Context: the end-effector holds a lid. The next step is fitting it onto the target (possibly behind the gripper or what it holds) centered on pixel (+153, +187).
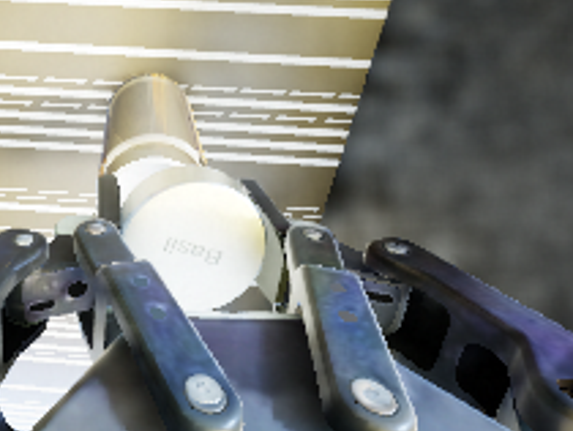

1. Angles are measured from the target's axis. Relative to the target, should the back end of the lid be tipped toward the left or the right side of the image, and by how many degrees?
Toward the left side, 5 degrees

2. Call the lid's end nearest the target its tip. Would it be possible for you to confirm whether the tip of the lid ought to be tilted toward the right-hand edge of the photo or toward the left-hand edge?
It ought to be tilted toward the right-hand edge.

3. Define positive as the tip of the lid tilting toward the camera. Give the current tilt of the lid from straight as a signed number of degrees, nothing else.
-9

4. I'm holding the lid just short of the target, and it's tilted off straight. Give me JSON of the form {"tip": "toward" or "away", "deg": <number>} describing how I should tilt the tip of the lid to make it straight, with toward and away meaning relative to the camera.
{"tip": "toward", "deg": 9}

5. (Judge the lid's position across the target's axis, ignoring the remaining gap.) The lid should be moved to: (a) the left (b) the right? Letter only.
a

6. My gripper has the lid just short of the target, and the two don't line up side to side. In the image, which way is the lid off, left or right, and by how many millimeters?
Right, 9 mm

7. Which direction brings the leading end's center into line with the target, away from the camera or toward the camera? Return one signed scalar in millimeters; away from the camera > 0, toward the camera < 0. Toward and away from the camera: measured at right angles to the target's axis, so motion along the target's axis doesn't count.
5

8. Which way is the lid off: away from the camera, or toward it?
toward
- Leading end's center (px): (184, 229)
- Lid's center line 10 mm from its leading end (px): (190, 244)
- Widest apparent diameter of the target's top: 110 px
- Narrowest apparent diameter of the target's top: 92 px
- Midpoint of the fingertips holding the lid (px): (173, 198)
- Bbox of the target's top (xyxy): [98, 138, 208, 230]
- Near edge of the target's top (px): (147, 138)
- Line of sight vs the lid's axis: 29 deg
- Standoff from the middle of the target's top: 35 mm
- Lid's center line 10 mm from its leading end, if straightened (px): (187, 249)
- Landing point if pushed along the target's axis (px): (176, 174)
